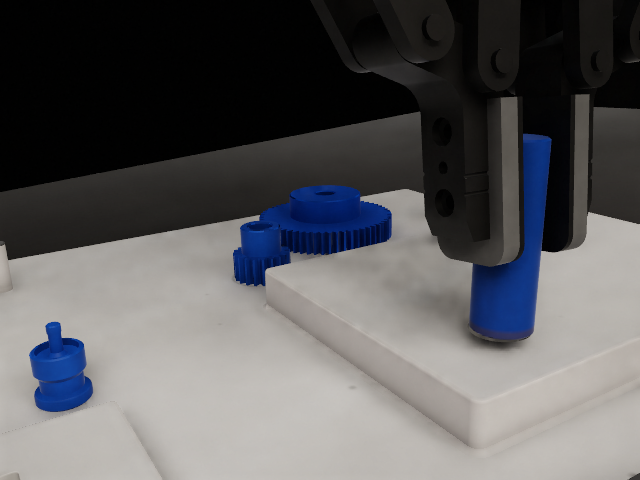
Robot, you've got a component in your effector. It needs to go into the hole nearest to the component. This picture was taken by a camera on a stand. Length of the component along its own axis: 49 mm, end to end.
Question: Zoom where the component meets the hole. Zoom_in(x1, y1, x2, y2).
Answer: zoom_in(430, 230, 590, 390)
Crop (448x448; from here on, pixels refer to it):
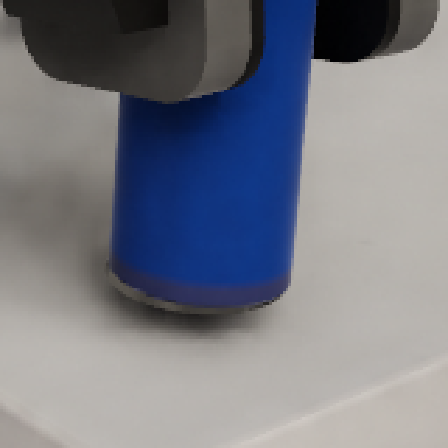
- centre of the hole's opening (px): (194, 274)
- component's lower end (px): (198, 274)
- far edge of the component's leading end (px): (200, 243)
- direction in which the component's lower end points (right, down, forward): [0.00, 0.97, 0.26]
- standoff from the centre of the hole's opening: 0.41 cm
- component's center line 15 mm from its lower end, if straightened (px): (207, 121)
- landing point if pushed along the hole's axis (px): (196, 315)

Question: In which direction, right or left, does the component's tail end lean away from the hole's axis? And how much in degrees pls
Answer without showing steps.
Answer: right, 1°

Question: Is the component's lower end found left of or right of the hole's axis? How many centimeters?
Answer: right, 0.04 cm

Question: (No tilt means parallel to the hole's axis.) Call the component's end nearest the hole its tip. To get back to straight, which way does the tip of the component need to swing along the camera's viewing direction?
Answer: Away from the camera

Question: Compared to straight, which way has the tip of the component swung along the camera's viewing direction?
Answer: Toward the camera

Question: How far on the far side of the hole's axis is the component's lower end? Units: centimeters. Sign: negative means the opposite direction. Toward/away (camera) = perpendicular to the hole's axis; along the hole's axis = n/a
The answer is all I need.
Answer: -0.91

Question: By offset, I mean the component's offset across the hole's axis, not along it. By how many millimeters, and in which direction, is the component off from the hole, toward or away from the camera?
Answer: 9.1 mm toward the camera
